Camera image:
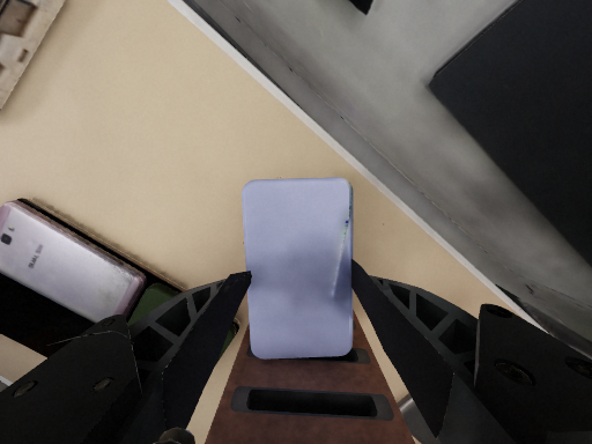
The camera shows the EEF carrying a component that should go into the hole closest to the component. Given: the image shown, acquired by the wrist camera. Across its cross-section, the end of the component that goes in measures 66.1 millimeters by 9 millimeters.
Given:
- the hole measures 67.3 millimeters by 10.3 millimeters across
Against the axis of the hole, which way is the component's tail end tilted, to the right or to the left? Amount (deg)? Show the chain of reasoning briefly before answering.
Leading end at (301, 354)
50 mm back along its center line: (299, 281)
If it were straight, that would be at (306, 283)
The difference has a component of 7.3 px to the left
At about 1.6 px/mm, that's 7.3 / 1.6 = 4.6 mm
Its tail end leans asin(4.6 / 50) = 5° that way, so its leading end points to the right
Final answer: Left, 5°

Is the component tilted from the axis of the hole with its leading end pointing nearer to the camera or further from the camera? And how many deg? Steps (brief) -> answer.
If it were straight, the component would be seen about 47° from end-on
It's seen about 49° from end-on
Its tail end leans 49 - 47 = 2° further from the camera, so its leading end points nearer to the camera
Final answer: Nearer, 2°

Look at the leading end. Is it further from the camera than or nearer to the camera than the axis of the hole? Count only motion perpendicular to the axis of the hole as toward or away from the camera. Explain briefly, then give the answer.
Leading end at (301, 354), hole at (308, 352)
Gap along the axis ≈ 2.3 mm
Pushed straight in, it lands at (301, 357)
Its miss has a component of 5.5 px nearer to the camera
Scale that way ≈ 1.23 px/mm
Offset = 5.5 / 1.23 = 4.5 mm
Final answer: Nearer

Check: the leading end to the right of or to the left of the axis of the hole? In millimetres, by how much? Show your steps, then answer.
Leading end at (301, 354), hole at (308, 352)
Gap along the axis ≈ 2.3 mm
Pushed straight in, it lands at (301, 357)
Its miss has a component of 6.4 px to the left
Scale that way ≈ 1.49 px/mm
Offset = 6.4 / 1.49 = 4.3 mm
Final answer: Left, 4.3 mm
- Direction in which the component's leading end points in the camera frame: [0.03, 0.99, 0.11]
